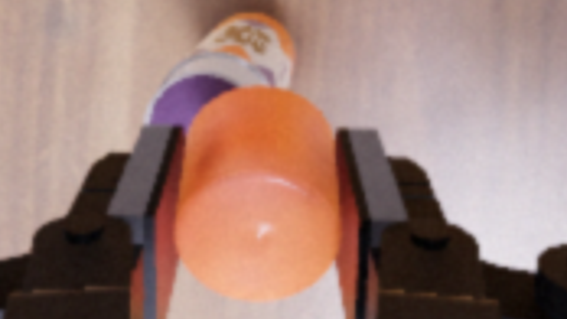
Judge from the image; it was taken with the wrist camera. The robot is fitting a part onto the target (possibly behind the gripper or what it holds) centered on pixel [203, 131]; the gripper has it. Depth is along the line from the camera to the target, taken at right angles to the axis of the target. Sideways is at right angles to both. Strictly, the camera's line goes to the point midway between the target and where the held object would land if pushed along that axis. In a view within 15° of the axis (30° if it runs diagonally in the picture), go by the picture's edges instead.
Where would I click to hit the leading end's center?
(260, 150)
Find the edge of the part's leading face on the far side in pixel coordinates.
(228, 204)
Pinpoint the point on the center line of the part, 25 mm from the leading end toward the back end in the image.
(257, 241)
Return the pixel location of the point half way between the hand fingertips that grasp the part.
(258, 195)
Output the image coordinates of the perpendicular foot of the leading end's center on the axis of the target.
(187, 155)
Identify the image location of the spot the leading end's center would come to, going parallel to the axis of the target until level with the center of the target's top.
(268, 126)
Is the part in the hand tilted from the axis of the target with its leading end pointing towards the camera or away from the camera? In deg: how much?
towards, 16 deg
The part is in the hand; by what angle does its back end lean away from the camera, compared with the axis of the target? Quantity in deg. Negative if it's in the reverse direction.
16
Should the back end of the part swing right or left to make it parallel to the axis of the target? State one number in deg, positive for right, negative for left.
-12
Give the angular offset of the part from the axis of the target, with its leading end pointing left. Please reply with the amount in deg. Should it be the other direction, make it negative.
12
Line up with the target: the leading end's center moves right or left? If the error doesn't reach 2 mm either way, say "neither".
left
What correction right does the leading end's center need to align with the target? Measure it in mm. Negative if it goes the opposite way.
-11.4
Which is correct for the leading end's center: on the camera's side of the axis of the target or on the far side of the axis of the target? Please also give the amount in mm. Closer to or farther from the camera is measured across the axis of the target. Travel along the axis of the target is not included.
camera's side, 6.9 mm
